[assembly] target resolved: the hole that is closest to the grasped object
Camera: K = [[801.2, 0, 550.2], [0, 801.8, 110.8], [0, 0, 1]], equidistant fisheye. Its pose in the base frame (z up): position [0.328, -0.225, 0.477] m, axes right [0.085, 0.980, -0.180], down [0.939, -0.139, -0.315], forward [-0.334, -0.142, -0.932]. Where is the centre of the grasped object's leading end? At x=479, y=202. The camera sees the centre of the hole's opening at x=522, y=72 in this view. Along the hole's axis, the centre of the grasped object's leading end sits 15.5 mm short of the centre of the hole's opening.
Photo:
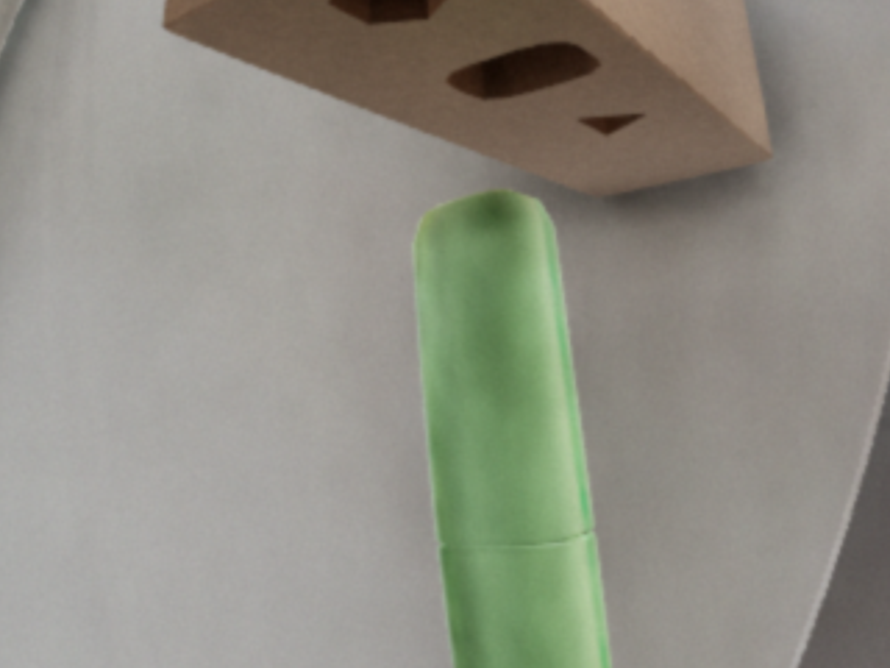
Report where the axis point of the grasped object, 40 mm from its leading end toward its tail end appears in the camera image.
x=517, y=559
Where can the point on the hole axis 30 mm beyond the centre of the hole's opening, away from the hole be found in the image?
x=543, y=325
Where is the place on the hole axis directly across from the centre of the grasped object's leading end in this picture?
x=532, y=199
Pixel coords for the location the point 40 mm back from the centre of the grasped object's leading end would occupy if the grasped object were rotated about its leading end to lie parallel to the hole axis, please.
x=507, y=557
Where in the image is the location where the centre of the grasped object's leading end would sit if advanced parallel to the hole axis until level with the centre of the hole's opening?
x=472, y=75
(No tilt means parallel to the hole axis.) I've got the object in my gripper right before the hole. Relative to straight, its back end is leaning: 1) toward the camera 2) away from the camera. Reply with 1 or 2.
1
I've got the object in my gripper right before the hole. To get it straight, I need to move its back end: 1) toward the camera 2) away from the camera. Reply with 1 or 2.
2
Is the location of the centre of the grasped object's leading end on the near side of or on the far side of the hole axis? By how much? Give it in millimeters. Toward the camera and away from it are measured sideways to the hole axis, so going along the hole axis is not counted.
near side, 0.2 mm
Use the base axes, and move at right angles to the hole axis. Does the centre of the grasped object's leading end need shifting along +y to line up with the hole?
yes
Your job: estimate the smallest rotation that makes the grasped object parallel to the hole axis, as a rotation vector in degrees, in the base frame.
[0, 3, -2]
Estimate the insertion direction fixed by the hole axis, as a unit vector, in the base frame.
[-1.00, 0.00, 0.00]
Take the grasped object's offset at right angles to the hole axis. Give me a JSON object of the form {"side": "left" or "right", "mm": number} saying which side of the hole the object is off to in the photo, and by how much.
{"side": "left", "mm": 6.1}
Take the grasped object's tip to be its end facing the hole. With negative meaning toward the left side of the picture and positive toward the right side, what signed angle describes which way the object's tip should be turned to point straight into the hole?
+2°
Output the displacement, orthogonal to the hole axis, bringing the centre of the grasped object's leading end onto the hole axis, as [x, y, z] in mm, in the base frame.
[0.0, 5.9, -1.5]
